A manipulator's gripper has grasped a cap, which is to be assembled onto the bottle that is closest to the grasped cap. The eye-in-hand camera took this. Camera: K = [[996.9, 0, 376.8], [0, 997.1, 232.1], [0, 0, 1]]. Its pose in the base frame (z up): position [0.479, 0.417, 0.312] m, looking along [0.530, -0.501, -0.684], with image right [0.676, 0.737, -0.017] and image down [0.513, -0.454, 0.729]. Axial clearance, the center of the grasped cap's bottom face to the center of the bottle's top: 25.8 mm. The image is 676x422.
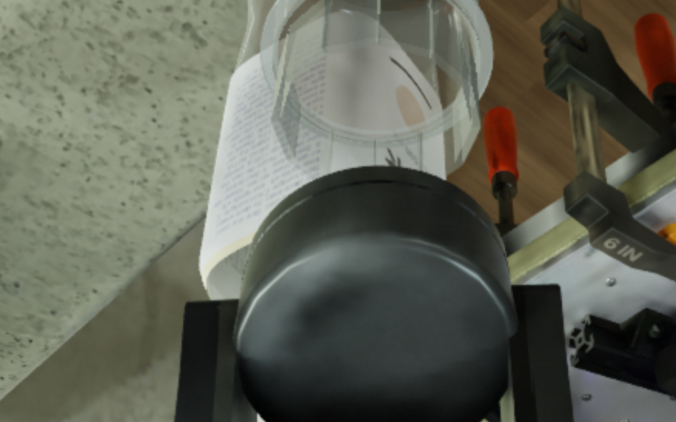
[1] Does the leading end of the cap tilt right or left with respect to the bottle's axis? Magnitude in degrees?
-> 0°
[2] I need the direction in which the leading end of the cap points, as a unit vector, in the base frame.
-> [0.19, -0.19, -0.96]
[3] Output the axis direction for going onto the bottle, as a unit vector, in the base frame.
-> [0.00, 0.00, -1.00]
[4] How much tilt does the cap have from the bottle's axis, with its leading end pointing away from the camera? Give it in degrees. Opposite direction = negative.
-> 16
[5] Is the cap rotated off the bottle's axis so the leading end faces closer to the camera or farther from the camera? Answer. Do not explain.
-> Farther
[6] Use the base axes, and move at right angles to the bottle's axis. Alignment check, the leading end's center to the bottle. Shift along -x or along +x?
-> -x
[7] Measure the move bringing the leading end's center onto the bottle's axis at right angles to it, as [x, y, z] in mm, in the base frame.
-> [-5.8, 4.8, 0.0]
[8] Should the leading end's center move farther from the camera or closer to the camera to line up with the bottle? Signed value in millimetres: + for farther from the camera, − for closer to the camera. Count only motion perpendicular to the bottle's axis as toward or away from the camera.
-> -7.5
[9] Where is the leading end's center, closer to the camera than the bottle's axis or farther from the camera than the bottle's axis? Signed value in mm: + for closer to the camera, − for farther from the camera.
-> -7.5
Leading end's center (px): (375, 280)
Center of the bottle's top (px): (376, 124)
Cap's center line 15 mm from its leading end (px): (374, 343)
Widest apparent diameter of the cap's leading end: 263 px
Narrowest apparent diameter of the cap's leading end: 217 px
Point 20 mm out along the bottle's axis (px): (373, 215)
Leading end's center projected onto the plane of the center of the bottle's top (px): (378, 160)
